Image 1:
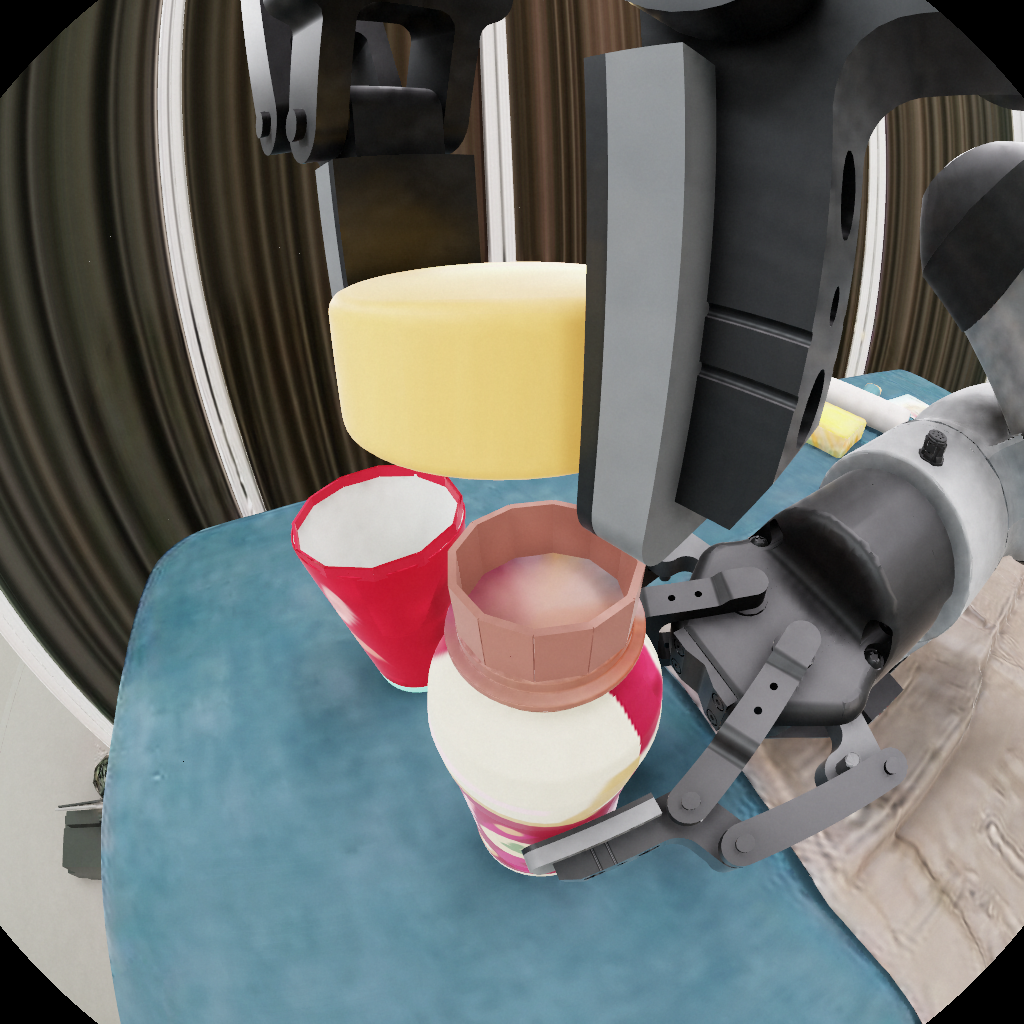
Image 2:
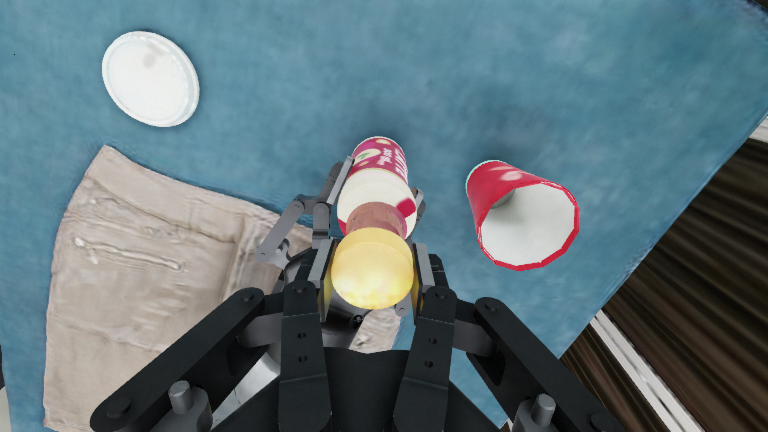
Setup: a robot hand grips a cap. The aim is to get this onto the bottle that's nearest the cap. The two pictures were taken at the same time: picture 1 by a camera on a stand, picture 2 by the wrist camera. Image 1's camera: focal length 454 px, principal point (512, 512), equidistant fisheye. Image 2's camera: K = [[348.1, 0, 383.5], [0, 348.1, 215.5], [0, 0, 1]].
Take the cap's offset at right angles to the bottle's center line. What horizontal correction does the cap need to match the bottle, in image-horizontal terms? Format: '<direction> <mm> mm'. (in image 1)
right 5.3 mm

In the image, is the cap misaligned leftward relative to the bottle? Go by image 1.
Yes

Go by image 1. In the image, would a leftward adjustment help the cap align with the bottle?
No

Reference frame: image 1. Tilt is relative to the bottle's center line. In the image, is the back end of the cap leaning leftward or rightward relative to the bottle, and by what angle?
Rightward, 2°

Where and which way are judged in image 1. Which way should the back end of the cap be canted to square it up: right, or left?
It should be canted left.

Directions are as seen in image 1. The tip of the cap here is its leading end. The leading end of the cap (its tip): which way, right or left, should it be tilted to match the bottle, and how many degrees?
Right, 2°

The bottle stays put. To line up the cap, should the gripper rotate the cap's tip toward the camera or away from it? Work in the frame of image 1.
Rotate the tip 2° away from the camera.

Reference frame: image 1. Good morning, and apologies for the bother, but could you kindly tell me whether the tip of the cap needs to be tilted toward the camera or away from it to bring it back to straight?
Away

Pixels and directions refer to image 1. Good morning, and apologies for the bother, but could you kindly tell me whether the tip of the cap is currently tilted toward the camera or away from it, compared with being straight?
Toward

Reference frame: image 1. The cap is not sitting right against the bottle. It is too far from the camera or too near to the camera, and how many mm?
Too near to the camera, by 5.4 mm.

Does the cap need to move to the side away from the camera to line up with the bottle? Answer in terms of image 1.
Yes
